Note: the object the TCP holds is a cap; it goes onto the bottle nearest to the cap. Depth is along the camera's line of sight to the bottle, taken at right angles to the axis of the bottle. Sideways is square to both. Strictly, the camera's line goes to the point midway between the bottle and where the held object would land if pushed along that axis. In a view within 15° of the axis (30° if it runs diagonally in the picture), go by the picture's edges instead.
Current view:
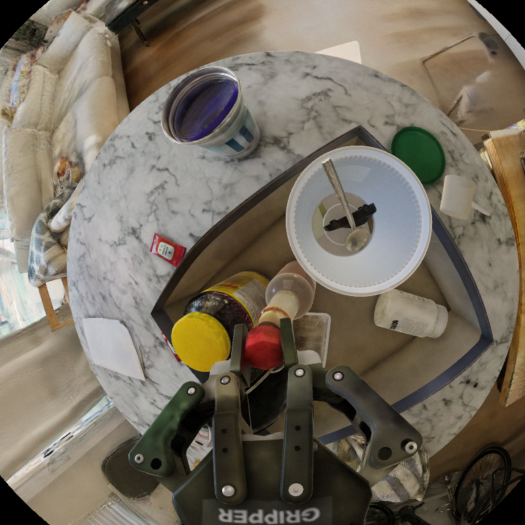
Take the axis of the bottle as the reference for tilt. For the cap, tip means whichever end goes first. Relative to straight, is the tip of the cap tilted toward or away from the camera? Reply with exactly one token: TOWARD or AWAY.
TOWARD

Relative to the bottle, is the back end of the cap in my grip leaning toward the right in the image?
Yes
